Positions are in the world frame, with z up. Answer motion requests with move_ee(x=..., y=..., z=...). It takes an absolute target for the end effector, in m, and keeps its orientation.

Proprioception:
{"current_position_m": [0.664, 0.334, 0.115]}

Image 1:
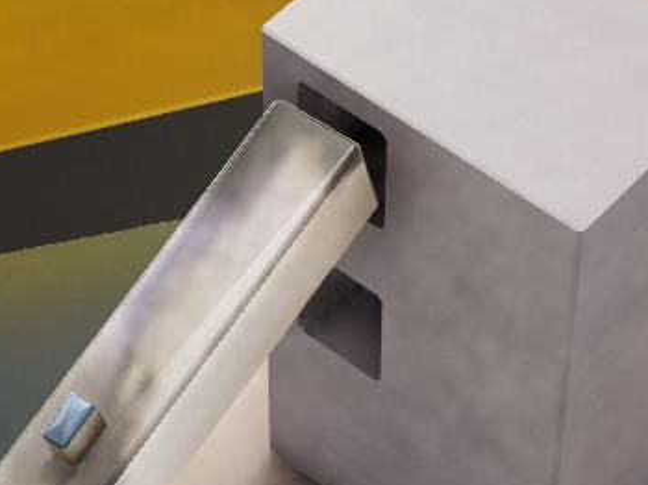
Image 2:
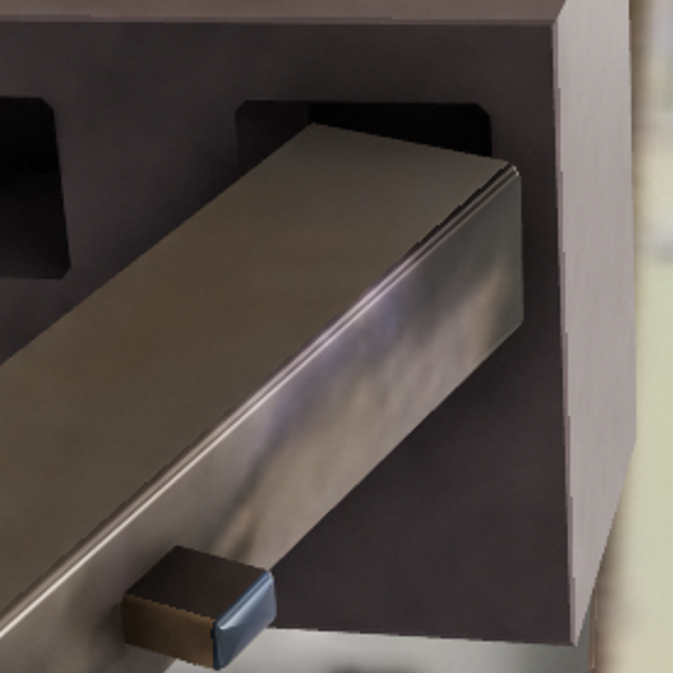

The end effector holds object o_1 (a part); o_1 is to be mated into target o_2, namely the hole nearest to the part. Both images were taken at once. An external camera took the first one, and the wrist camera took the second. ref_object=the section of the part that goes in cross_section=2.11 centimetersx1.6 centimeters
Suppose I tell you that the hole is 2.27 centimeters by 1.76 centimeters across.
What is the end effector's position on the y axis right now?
0.334
